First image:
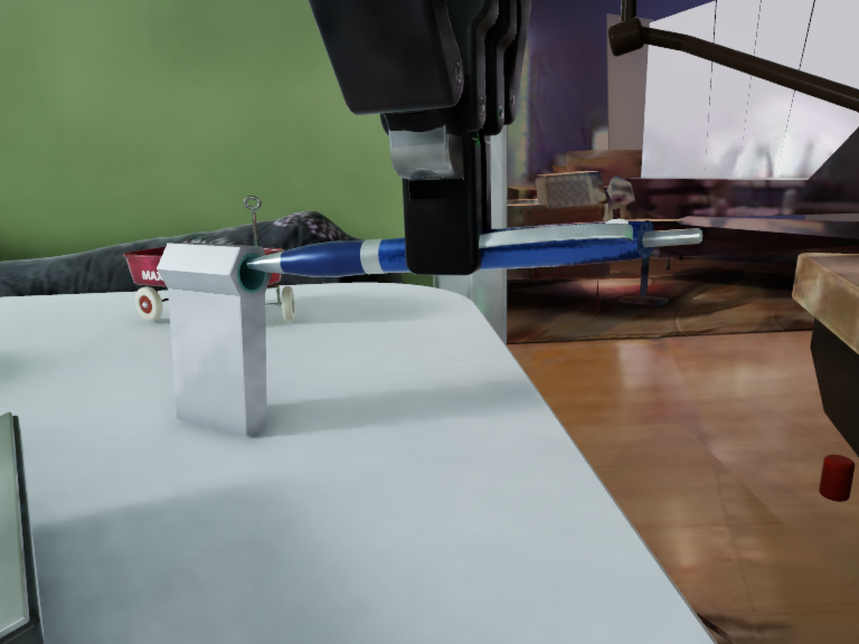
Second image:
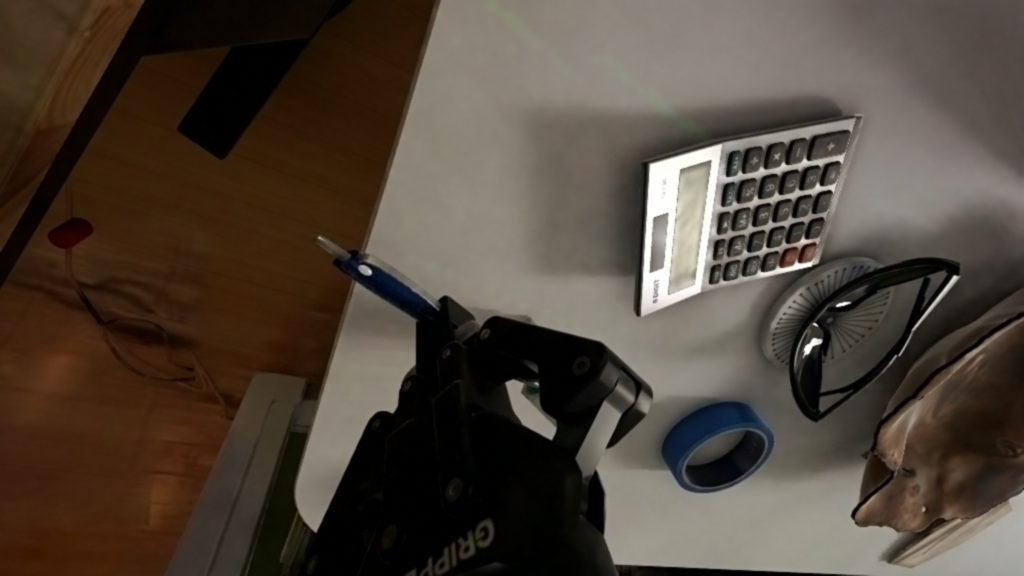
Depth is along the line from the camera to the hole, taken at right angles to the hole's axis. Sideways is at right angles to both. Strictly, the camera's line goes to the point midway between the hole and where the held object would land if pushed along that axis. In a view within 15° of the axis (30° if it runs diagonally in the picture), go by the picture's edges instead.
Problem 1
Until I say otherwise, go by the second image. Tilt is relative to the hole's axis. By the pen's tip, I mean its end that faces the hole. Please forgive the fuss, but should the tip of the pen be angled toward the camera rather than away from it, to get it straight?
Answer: Yes
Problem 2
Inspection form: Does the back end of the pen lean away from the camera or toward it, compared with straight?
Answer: The back end leans 2° toward the camera.
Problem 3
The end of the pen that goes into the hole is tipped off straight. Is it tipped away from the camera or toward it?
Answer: away
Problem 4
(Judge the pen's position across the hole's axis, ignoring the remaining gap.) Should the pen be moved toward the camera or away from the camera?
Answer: away from the camera
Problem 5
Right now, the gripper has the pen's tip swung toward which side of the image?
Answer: Right
